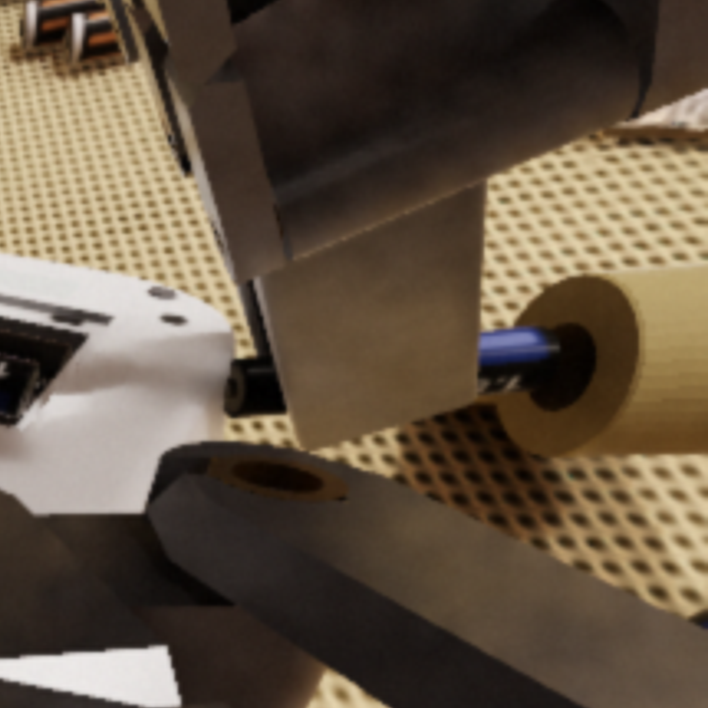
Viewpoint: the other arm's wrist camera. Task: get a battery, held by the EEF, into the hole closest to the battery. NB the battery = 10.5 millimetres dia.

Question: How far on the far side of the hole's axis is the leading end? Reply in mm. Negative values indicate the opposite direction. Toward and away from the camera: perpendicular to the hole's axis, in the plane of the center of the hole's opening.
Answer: -1.7

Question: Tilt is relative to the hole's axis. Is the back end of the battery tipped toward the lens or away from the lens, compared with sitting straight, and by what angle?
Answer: Toward the lens, 5°
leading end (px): (536, 358)
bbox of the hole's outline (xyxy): [525, 322, 596, 411]
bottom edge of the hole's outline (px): (551, 411)
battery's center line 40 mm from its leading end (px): (253, 387)
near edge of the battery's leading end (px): (565, 356)
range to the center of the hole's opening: 19.8 cm

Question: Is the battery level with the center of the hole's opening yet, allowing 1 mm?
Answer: no
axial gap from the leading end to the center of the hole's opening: 4.1 mm
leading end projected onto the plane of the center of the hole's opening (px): (569, 356)
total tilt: 6°
